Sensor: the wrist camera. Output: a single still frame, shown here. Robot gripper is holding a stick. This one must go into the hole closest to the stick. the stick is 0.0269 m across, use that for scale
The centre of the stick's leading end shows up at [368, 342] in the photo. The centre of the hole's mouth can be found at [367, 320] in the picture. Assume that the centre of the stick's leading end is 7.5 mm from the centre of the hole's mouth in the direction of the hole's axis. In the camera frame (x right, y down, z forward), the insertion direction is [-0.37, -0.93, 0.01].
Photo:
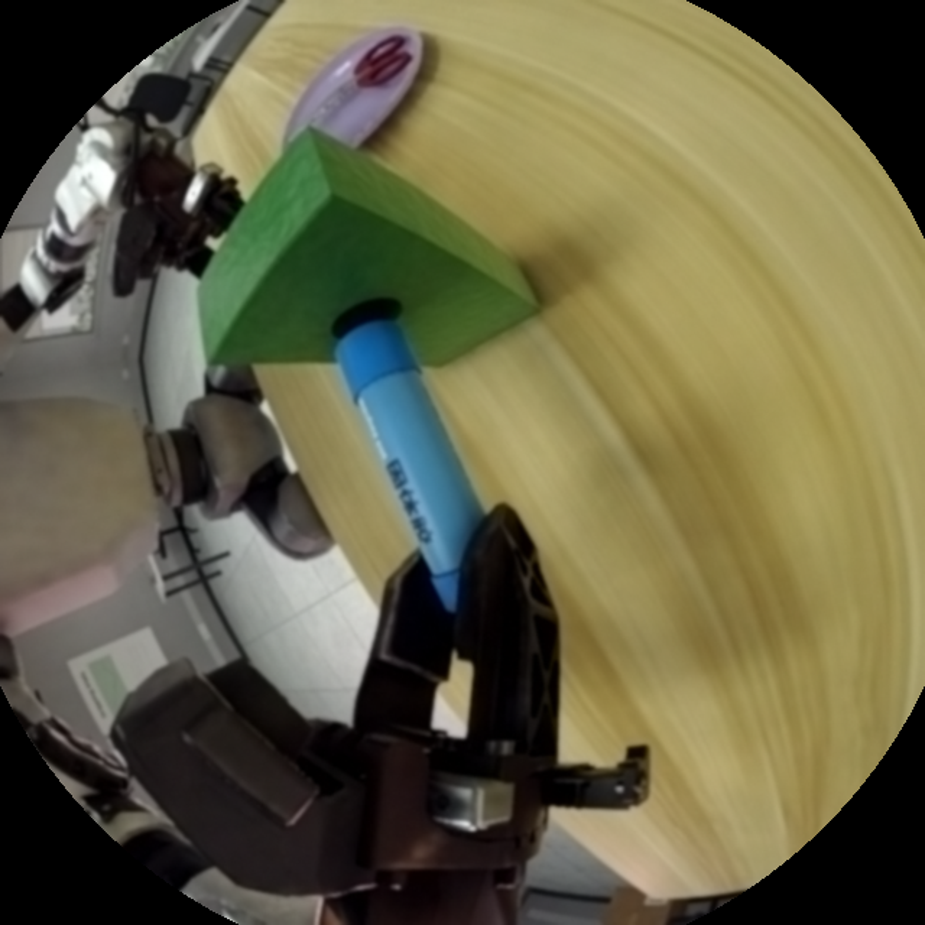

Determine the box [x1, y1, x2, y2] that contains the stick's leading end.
[335, 319, 401, 362]

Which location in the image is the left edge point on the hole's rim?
[331, 334]

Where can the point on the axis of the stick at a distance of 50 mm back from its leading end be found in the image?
[421, 464]

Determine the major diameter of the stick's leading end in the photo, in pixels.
71 px

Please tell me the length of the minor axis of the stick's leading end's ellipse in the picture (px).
35 px

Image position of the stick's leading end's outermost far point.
[374, 357]

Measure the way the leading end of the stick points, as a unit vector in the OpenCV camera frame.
[-0.42, -0.90, 0.11]

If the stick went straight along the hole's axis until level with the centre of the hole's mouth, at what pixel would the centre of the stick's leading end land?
[362, 325]

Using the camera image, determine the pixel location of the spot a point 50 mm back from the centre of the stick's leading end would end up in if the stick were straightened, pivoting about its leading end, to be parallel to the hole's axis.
[416, 468]

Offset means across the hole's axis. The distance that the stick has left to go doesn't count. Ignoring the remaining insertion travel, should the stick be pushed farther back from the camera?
No.

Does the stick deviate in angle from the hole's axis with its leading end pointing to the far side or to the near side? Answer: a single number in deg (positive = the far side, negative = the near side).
6.2

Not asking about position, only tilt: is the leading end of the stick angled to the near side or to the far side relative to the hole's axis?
far side

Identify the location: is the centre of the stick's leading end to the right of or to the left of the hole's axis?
left
